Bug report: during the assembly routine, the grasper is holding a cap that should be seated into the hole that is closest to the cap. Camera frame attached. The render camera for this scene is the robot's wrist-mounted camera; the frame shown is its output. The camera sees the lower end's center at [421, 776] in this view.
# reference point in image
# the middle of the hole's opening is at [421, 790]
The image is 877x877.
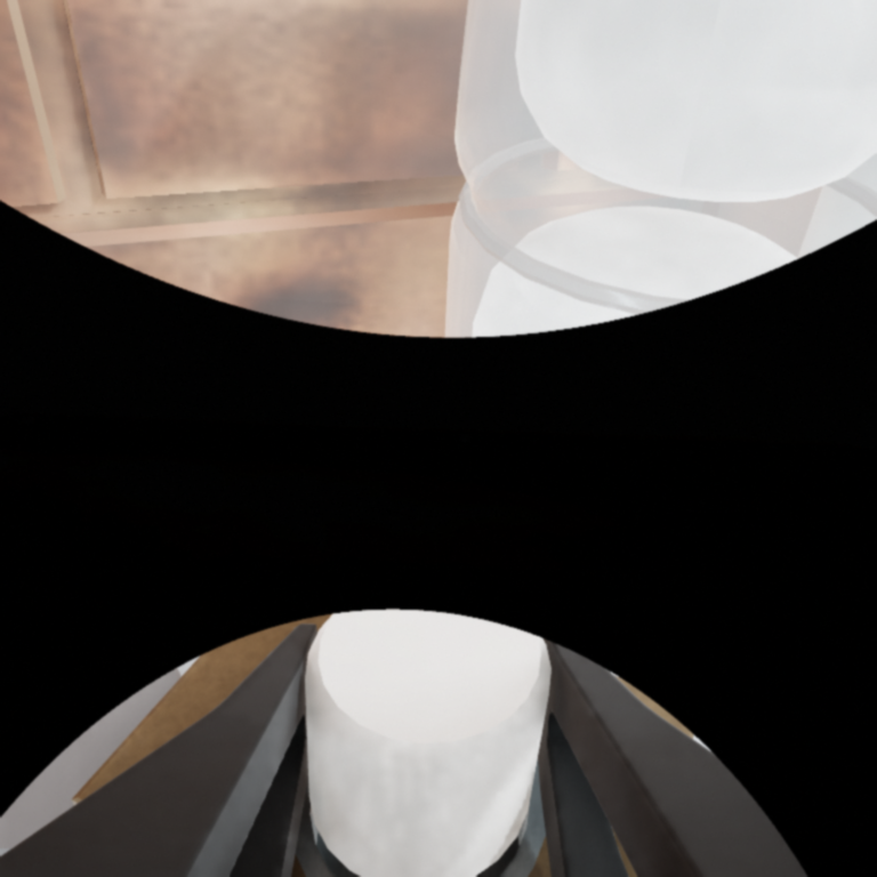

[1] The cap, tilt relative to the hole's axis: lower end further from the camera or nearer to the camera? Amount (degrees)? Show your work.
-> Lower end at [421, 776]
20 mm back along its center line: [427, 691]
If it were straight, that would be at [425, 704]
The difference has a component of 13.4 px further from the camera
At about 5.8 px/mm, that's 13.4 / 5.8 = 2.3 mm
Its rear end leans asin(2.3 / 20) = 7° that way, so its lower end points nearer to the camera
So: 7° nearer
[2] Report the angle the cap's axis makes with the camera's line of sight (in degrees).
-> 36
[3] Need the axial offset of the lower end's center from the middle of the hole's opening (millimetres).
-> 5.0
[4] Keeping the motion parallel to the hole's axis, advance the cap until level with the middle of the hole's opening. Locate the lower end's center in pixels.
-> [420, 792]
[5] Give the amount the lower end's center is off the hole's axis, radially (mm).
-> 0.3
